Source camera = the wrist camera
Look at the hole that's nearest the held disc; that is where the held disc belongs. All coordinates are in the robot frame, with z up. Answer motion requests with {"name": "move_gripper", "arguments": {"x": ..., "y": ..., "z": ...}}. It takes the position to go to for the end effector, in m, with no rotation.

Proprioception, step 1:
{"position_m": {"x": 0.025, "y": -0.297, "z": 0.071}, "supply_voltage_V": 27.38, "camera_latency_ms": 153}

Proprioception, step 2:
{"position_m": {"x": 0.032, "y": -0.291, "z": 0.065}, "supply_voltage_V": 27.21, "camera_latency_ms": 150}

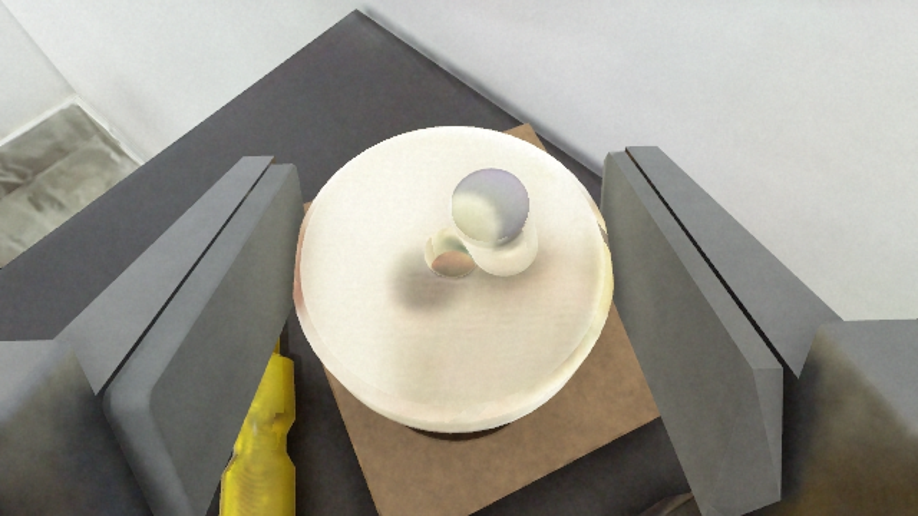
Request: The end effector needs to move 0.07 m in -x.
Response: {"name": "move_gripper", "arguments": {"x": -0.038, "y": -0.291, "z": 0.065}}
